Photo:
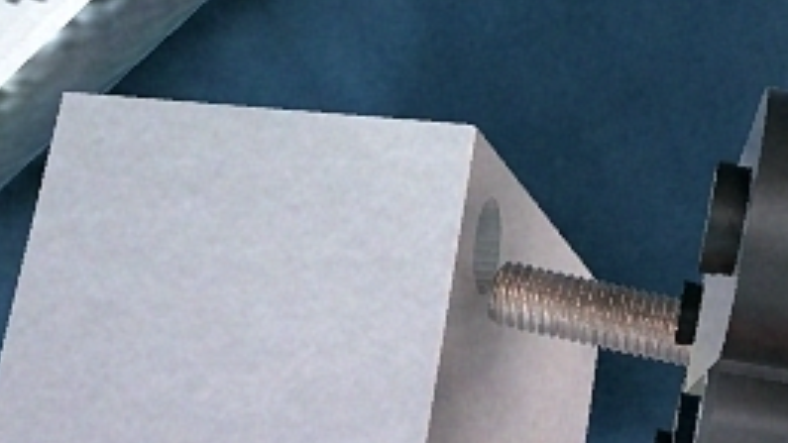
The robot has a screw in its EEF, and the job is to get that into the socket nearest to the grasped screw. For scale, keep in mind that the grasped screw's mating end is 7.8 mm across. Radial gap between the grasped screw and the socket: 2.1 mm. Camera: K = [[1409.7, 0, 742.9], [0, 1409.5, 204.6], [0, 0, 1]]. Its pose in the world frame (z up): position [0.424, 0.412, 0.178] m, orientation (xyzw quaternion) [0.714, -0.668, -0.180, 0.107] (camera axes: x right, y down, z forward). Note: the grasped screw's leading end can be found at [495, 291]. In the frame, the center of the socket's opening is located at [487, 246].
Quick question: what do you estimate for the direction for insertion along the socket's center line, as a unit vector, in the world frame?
[0.00, 1.00, 0.00]

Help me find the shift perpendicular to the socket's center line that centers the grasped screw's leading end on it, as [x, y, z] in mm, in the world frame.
[2.1, 0.0, -7.4]

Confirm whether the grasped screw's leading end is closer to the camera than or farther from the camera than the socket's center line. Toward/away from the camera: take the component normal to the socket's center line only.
closer

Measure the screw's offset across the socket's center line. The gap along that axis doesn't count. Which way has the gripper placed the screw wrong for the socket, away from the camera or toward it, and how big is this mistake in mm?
Toward the camera, 5.6 mm.

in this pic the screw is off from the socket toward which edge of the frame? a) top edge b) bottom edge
b

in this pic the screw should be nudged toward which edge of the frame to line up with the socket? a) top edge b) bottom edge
a

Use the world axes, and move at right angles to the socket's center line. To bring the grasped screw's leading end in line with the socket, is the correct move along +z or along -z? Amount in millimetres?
7.4 mm -z

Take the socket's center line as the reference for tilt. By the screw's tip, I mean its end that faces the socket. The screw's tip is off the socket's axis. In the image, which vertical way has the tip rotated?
Up

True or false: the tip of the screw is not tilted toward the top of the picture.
False

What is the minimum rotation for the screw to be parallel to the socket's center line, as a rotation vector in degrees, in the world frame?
[0, 0, 8]
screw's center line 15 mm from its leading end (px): [620, 318]
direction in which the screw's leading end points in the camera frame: [-0.98, -0.21, 0.02]
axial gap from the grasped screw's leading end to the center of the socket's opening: 3.0 mm
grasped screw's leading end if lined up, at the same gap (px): [511, 248]
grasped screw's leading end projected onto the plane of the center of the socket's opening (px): [470, 288]
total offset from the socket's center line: 7.7 mm
